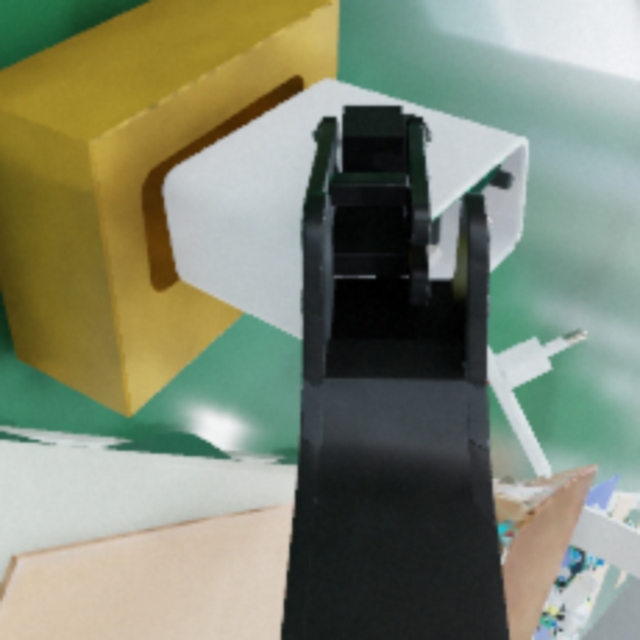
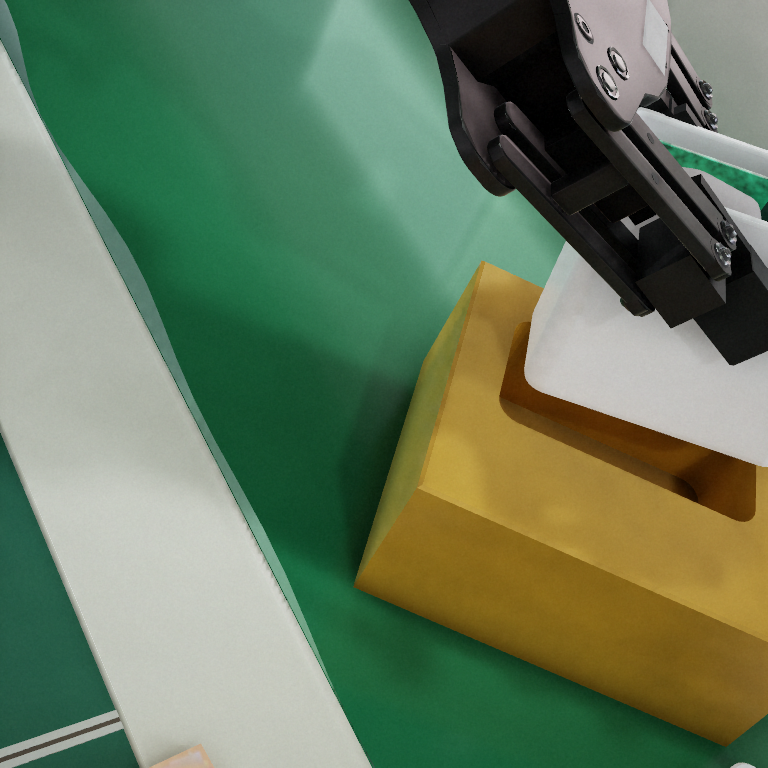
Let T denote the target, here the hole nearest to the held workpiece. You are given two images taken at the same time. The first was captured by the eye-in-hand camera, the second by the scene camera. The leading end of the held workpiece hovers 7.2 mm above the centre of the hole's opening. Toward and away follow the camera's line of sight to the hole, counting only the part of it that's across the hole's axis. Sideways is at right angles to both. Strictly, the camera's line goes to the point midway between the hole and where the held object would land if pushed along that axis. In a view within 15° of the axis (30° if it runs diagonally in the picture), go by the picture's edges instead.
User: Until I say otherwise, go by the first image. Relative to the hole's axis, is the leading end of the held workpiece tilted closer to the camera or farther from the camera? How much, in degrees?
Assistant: farther, 7 degrees
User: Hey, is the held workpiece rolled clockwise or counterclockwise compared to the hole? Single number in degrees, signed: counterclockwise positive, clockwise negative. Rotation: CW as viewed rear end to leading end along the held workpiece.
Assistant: +1
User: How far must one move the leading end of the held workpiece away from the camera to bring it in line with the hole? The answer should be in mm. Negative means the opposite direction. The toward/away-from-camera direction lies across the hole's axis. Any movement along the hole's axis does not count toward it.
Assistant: +2
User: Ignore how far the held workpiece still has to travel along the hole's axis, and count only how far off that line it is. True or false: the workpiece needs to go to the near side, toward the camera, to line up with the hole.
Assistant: False
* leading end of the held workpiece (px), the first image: (257, 174)
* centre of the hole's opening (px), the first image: (233, 178)
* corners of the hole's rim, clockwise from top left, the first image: (138, 177), (304, 68), (304, 179), (153, 300)
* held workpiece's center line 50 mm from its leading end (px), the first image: (434, 243)
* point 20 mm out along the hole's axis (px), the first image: (301, 203)
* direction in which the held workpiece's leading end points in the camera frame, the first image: [-0.79, -0.31, 0.52]
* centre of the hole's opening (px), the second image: (633, 418)
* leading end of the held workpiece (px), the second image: (651, 388)
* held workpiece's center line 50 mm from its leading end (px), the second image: (753, 208)
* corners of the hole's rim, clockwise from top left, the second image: (518, 314), (756, 423), (755, 529), (495, 412)
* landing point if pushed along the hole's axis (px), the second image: (635, 408)
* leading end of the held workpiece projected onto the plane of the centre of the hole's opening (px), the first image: (233, 165)
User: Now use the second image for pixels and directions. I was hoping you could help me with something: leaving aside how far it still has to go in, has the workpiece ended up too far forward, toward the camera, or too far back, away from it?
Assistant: back
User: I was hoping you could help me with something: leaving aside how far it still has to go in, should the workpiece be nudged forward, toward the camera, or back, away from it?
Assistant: forward
